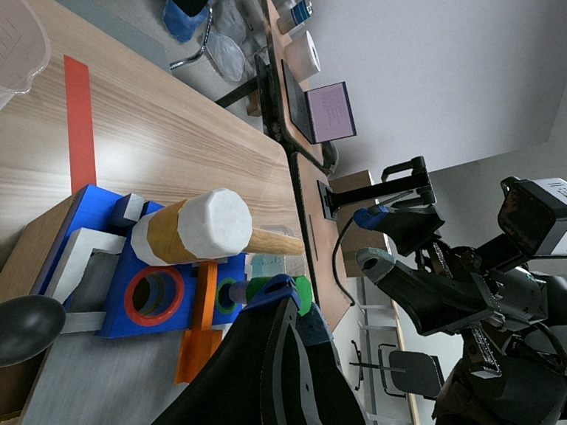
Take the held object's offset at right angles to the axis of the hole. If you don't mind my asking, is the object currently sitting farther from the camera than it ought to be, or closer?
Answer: farther
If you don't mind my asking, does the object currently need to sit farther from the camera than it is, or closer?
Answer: closer
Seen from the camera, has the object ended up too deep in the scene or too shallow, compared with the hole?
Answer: Too deep
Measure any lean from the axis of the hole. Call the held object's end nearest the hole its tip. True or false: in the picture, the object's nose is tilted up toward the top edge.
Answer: True
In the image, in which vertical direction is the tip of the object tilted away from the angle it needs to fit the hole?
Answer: Up
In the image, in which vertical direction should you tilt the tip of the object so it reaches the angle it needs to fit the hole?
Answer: Down
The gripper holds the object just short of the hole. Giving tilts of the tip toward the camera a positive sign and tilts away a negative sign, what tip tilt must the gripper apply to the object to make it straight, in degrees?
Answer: +7.7°
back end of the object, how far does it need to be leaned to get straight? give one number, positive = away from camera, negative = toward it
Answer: +7.7°
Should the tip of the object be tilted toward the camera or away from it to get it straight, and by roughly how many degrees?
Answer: Toward the camera, 7.7°
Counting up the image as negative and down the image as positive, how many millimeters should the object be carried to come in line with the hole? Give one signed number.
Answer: +2 mm
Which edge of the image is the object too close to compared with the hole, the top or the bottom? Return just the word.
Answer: top
